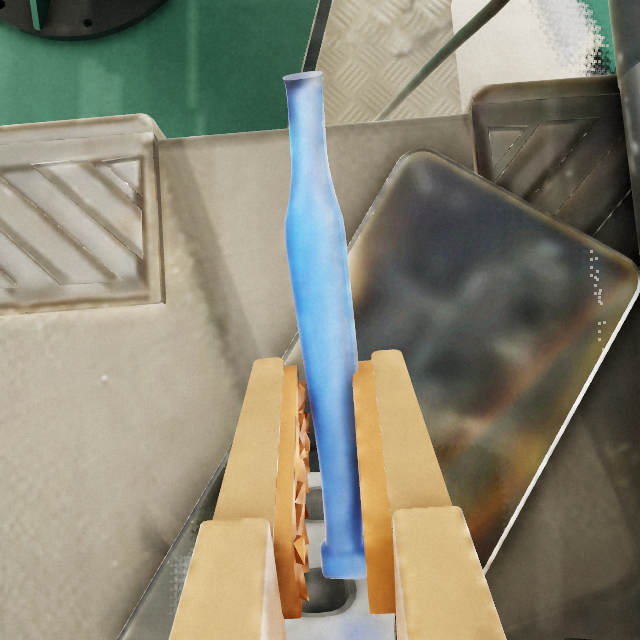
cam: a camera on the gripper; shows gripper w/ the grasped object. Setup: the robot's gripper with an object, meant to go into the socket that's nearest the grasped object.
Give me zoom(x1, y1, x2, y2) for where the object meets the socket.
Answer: zoom(250, 410, 480, 640)
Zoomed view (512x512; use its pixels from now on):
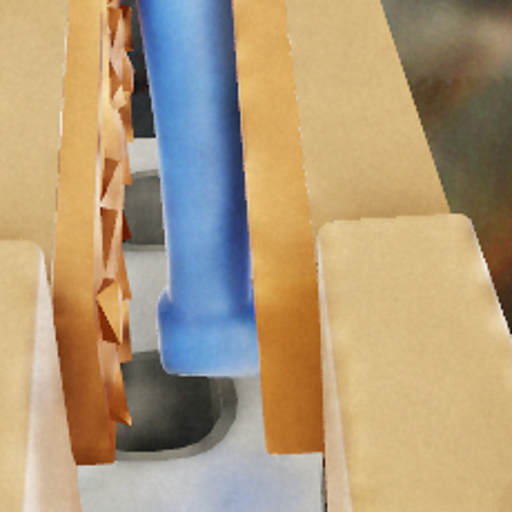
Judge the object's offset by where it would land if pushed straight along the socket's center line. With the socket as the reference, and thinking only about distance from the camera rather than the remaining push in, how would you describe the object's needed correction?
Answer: Further from the camera
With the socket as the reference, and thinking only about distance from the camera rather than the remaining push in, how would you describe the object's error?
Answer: Closer to the camera than the target
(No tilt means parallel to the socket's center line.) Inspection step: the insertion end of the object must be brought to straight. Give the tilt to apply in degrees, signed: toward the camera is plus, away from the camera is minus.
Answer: 5°
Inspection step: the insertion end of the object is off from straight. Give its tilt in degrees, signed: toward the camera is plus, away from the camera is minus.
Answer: -5°
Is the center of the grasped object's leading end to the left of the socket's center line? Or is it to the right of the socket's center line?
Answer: Right
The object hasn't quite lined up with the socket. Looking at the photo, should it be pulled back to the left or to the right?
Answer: It should be pulled back to the left.
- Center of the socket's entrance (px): [141, 403]
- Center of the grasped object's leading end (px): [216, 373]
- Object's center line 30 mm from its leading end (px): [188, 86]
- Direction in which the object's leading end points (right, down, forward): [0.08, 0.84, 0.54]
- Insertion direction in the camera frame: [0.08, 0.88, 0.46]
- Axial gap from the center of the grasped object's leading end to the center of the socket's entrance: 5 mm
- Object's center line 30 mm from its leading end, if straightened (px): [189, 62]
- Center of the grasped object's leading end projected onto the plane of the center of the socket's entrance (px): [219, 417]
